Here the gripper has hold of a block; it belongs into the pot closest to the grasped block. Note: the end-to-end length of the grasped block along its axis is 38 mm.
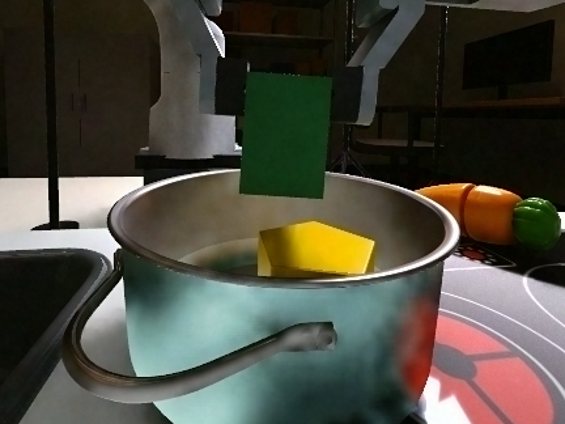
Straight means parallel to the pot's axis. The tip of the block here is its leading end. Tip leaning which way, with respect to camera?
Toward the camera.
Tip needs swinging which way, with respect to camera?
Away from the camera.
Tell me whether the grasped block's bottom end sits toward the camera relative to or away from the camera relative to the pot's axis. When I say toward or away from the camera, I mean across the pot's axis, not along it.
toward
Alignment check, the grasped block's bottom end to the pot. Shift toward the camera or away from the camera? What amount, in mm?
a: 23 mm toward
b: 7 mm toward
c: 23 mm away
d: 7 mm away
d
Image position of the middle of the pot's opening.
(278, 195)
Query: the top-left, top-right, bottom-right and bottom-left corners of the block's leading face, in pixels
(243, 172), (303, 176), (323, 199), (238, 194)
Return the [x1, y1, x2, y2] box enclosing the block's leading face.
[238, 172, 323, 199]
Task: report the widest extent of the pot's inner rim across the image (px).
329 px
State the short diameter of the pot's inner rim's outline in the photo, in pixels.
104 px
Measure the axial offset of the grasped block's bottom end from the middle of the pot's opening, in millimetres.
7 mm
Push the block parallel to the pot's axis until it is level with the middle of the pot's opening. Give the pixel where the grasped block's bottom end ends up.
(276, 201)
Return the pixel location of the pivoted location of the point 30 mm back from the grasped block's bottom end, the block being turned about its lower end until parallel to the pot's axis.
(278, 102)
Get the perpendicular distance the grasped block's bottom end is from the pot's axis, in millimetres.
7 mm
